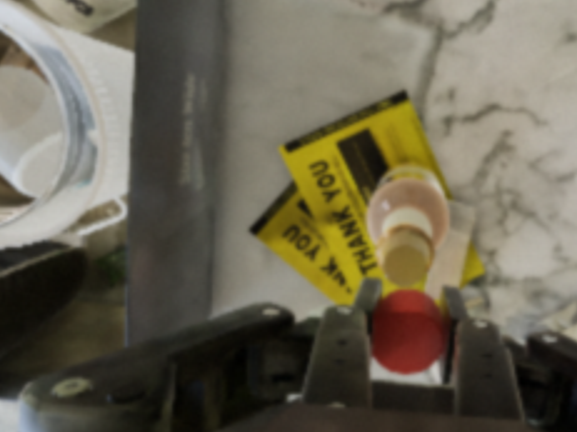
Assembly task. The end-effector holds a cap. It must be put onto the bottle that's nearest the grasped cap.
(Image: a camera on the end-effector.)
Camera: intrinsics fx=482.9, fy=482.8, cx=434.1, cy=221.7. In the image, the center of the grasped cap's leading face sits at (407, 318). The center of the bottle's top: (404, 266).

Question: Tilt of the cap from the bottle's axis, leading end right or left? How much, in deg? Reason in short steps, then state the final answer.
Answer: Leading end at (407, 318)
10 mm back along its center line: (406, 335)
If it were straight, that would be at (407, 331)
The difference has a component of 0.2 px left
At about 3.09 px/mm, that's 0.2 / 3.09 = 0.1 mm
Its back end leans asin(0.1 / 10) = 1° that way, so its leading end points right
Answer: Right, 1°

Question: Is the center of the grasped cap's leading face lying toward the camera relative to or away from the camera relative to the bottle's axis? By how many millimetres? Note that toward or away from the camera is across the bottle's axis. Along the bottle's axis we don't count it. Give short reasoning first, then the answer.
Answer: Leading end at (407, 318), bottle at (404, 266)
Gap along the axis ≈ 35.4 mm
Pushed straight on, it lands at (408, 282)
Its miss has a component of 16.2 px away from the camera
Scale that way ≈ 2.3 px/mm
Offset = 16.2 / 2.3 = 7.0 mm
Answer: Away, 7.0 mm
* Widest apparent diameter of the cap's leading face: 68 px
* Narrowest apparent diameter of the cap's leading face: 59 px
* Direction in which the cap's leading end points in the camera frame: [-0.03, -0.35, 0.93]
